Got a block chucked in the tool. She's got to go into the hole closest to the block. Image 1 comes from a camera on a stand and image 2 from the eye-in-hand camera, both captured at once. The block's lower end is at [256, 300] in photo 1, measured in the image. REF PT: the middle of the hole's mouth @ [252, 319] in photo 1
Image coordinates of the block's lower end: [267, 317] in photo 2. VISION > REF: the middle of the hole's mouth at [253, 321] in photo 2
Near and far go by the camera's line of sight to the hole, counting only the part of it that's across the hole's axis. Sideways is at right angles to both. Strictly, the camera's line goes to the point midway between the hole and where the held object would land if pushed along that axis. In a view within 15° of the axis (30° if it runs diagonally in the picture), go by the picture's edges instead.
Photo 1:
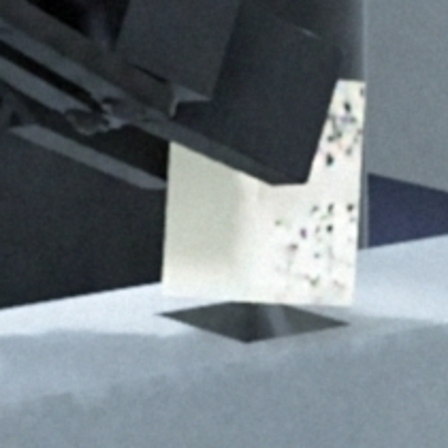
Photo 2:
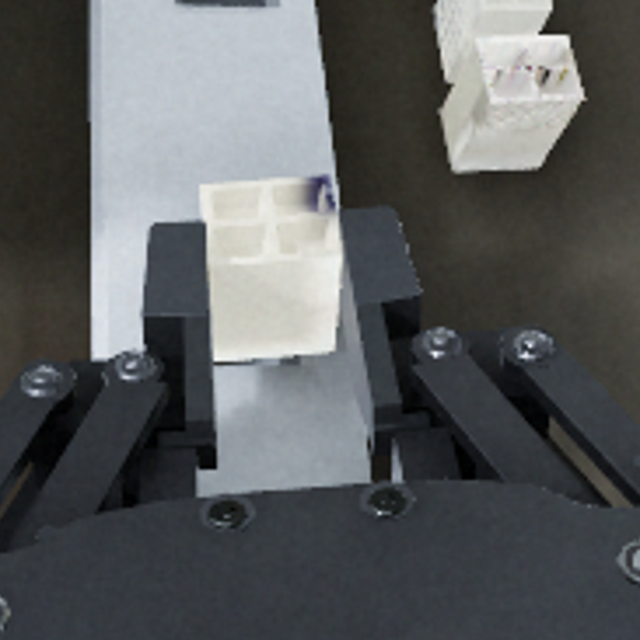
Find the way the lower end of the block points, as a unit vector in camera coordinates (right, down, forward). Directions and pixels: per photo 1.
[-0.06, 1.00, 0.03]

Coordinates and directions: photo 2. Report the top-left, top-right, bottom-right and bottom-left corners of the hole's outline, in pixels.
[188, 277], [309, 277], [318, 364], [193, 366]

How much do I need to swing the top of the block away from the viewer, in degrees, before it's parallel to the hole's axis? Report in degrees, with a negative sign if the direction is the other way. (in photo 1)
-12

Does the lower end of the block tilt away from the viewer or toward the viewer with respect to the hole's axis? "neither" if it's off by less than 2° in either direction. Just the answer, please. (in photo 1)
toward

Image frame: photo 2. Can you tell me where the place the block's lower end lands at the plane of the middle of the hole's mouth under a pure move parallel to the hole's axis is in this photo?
[264, 324]

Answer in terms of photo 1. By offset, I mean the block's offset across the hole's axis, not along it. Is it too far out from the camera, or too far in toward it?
Too far in toward the camera, 1.6 mm.

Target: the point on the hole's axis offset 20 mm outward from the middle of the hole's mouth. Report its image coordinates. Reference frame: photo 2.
[277, 264]

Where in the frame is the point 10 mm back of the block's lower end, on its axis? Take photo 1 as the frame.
[262, 208]

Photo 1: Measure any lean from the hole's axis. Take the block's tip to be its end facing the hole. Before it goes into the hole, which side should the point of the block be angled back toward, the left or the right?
It should be angled back toward the right.

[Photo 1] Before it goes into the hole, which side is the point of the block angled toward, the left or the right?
It's angled toward the left.

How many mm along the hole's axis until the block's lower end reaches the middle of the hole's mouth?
2.5 mm

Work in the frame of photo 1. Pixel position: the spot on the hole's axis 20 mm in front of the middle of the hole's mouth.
[249, 138]

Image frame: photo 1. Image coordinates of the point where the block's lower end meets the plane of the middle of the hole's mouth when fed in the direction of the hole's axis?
[257, 322]

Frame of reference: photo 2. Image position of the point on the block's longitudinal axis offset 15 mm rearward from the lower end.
[269, 258]

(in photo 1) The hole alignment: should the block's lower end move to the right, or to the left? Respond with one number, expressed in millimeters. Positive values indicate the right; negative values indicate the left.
-0.6

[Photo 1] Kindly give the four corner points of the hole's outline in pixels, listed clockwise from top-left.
[151, 313], [257, 295], [353, 324], [246, 343]

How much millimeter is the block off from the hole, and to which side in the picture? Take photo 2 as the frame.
1.6 mm to the right

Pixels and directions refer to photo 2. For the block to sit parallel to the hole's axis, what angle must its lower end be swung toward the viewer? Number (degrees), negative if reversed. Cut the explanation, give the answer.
-6

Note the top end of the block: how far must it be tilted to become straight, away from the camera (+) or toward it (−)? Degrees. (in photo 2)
-6°
